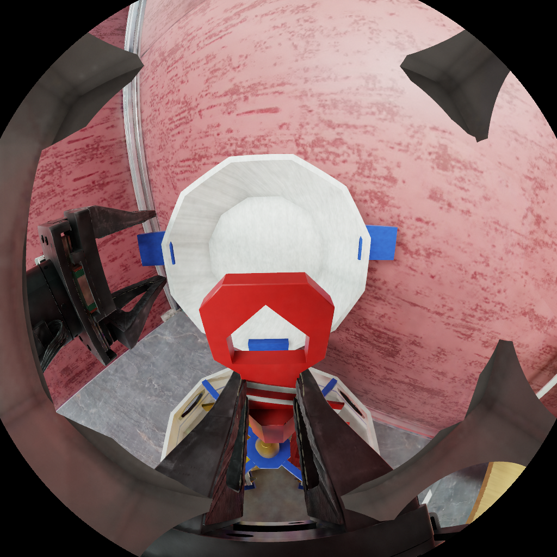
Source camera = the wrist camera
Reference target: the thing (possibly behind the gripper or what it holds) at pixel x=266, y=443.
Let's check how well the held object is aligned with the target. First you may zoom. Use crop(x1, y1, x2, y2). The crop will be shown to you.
crop(210, 390, 310, 490)
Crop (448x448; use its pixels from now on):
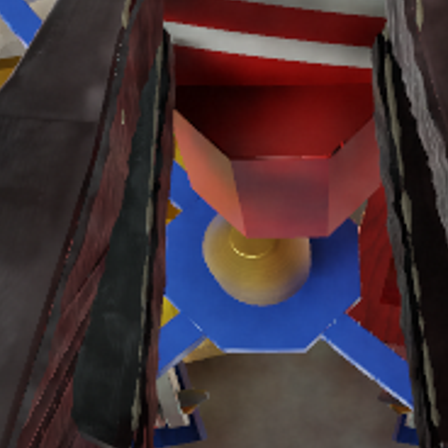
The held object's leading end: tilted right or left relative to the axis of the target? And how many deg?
Left, 0.2 deg
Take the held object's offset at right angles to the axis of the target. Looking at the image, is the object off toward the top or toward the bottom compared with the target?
It's off toward the top of the image.
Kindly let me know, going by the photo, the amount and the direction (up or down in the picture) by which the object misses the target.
Up, 9.6 mm
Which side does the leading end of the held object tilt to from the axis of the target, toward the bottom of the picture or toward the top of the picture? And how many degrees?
Down, 6.4 deg
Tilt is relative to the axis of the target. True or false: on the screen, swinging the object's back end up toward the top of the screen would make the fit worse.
True
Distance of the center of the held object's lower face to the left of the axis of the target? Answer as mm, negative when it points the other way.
-5.4
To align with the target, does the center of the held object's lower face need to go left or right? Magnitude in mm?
Left, 5.4 mm
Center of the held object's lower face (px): x=285, y=156
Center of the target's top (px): x=252, y=237
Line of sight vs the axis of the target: 11.1 deg
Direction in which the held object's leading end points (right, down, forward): [0.01, 0.87, 0.49]
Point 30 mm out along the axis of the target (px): x=238, y=196
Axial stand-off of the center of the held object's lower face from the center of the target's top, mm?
Unclear when looking along the axis: about 2 to 19 mm. A side view would settle it.
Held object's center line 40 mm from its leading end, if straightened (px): x=274, y=62
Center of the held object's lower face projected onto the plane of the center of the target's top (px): x=289, y=181
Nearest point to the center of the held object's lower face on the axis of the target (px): x=245, y=217
